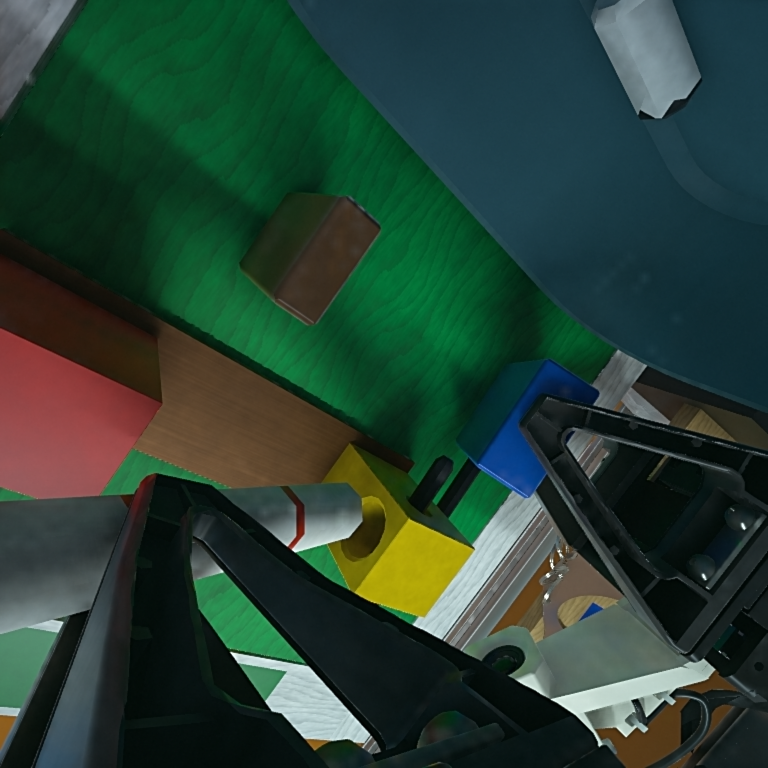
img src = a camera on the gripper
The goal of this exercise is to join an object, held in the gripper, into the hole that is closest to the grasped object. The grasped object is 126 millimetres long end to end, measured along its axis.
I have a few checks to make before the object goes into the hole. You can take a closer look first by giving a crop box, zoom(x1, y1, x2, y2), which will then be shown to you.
zoom(190, 400, 410, 620)
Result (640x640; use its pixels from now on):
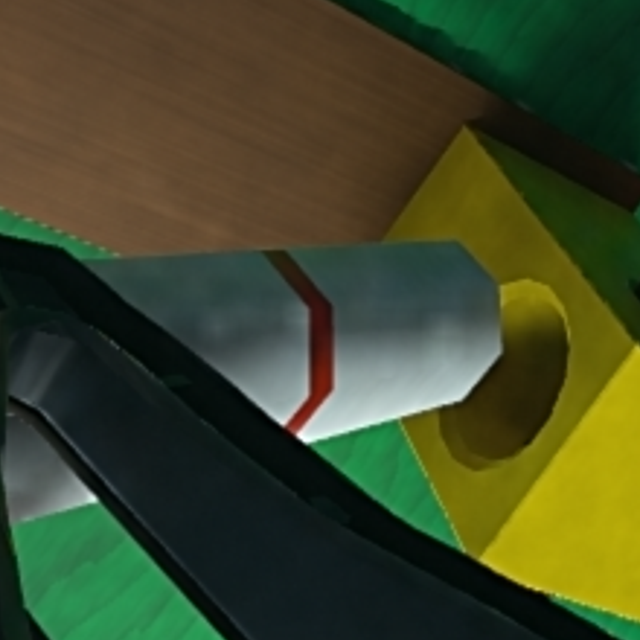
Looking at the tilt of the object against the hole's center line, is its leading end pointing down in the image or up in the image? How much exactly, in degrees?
Up, 14.6°
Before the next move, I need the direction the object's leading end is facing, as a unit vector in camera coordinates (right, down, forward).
[0.40, 0.16, 0.90]
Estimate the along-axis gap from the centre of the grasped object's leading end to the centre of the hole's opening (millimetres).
11.0 mm
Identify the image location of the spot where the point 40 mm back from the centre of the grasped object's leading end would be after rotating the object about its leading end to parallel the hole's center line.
(147, 194)
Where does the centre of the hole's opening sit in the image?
(502, 371)
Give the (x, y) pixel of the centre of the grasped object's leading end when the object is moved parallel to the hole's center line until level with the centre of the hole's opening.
(507, 346)
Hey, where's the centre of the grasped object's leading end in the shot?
(439, 317)
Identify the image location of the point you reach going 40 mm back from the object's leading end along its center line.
(232, 350)
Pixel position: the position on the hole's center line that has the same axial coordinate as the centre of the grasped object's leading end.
(433, 344)
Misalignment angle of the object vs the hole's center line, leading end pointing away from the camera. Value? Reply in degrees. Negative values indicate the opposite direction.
29.2
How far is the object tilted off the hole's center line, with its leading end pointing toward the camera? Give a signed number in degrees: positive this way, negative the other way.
-29.2
